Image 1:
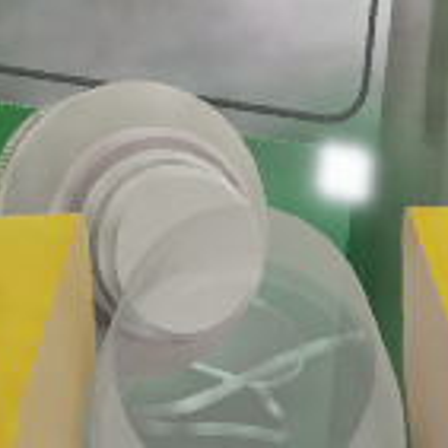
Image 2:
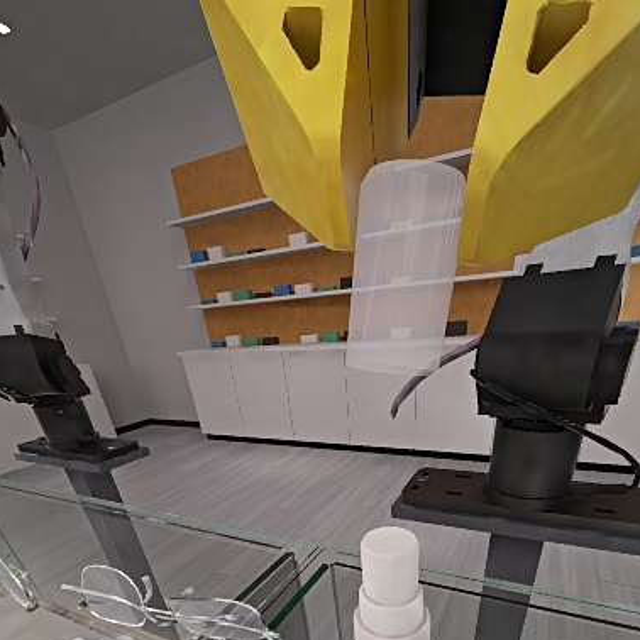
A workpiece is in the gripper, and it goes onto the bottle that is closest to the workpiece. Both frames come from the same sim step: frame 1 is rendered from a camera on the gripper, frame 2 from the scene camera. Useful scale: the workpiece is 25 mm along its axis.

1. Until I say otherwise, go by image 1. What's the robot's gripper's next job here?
Tilt the workpiece's back end 8 deg right and 3 deg toward the top of the picture, pivoting on its leading end. Shift the workpiece 3.7 mm toward the top of the picture. Then slide it straight on.
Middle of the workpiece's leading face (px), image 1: (244, 348)
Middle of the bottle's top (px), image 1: (185, 253)
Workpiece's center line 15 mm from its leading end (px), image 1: (243, 397)
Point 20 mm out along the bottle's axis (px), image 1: (215, 268)
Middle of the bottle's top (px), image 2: (389, 539)
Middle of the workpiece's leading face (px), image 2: (391, 368)
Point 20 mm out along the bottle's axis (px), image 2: (388, 449)
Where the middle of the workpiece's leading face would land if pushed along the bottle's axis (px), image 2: (392, 531)
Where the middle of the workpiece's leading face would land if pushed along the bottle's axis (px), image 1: (186, 303)
